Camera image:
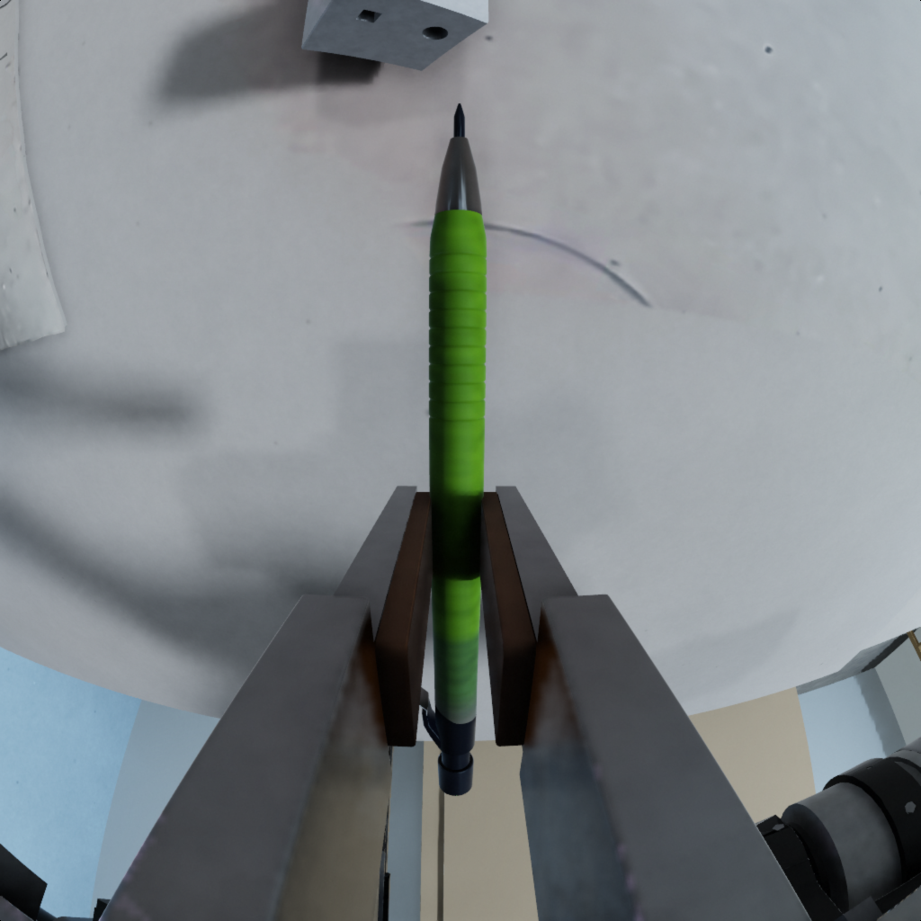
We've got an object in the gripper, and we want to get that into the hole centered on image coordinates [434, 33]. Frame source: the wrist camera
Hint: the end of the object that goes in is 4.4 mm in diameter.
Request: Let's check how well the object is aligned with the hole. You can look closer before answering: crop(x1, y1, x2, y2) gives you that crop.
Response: crop(340, 0, 610, 270)
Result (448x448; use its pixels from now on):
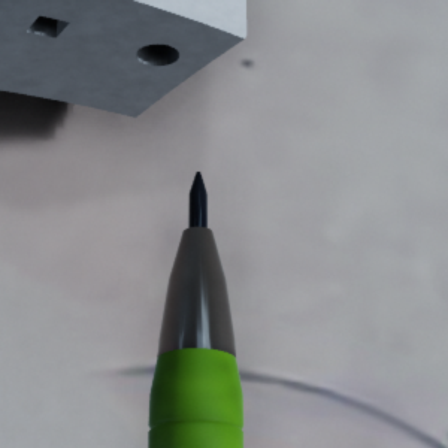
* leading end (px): [198, 172]
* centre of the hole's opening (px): [157, 55]
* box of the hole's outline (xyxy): [135, 44, 179, 65]
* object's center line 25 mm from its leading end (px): [195, 377]
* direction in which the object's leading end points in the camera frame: [0.01, -0.97, -0.25]
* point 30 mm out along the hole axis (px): [152, 270]
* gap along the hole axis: 18 mm
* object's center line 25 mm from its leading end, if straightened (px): [196, 381]
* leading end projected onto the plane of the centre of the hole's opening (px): [199, 47]
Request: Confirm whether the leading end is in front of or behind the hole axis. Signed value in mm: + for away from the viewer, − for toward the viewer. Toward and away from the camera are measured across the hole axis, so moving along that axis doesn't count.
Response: -2
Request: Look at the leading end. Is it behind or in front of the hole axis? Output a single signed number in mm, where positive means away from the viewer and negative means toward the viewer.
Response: -2
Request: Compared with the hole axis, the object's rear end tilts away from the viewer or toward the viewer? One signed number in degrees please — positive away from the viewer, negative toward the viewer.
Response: -5
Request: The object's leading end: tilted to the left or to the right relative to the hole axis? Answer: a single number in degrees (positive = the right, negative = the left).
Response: 0
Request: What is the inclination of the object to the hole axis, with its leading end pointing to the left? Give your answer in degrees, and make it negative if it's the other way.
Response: 0
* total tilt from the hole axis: 5°
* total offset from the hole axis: 5 mm
